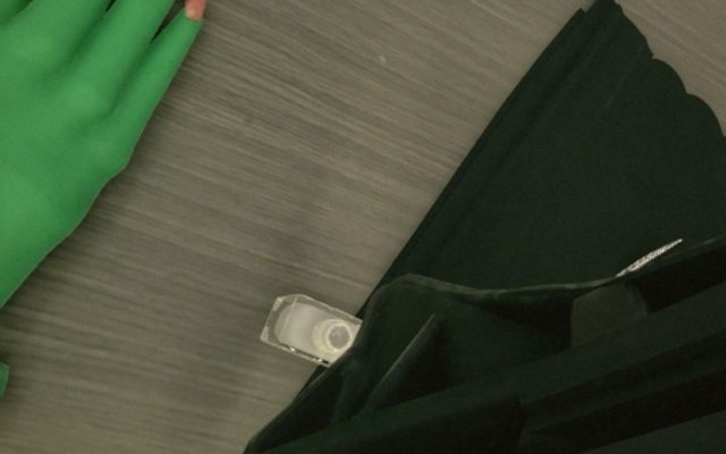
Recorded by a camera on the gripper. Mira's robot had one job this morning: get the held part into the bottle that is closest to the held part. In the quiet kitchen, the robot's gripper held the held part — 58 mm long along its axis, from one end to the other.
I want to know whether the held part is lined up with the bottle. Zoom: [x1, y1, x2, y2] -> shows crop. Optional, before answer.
[290, 270, 410, 390]
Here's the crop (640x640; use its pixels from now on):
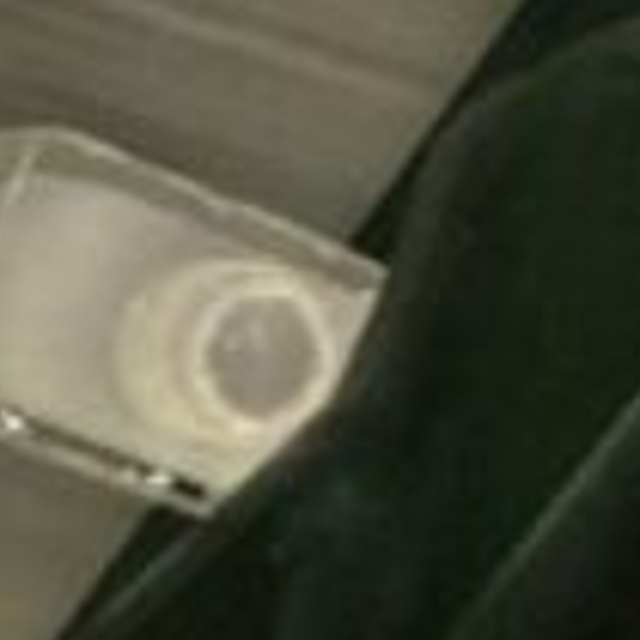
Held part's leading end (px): (336, 314)
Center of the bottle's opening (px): (263, 356)
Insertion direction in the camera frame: [-0.39, 0.13, 0.91]
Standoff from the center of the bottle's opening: 2 mm
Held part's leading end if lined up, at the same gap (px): (272, 357)
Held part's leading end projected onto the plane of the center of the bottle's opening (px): (328, 313)
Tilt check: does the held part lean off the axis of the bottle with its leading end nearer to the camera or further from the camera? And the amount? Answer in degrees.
Hard to tell from this view: probably between 46° nearer and 5° nearer. I'd look again from closer, or from another side.
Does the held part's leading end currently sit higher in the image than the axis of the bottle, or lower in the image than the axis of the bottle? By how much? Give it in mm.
Higher, 3 mm
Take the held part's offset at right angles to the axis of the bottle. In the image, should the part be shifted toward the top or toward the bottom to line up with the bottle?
Toward the bottom
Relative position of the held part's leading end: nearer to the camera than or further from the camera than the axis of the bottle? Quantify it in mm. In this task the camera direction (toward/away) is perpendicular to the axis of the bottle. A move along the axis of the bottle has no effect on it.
Further, 4 mm
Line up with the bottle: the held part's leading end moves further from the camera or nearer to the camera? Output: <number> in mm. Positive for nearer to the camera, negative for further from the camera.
4
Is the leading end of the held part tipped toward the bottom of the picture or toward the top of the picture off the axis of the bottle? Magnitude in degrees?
Can't tell exactly from this view: somewhere between 32° up and 5° down. A closer look or another angle would help.
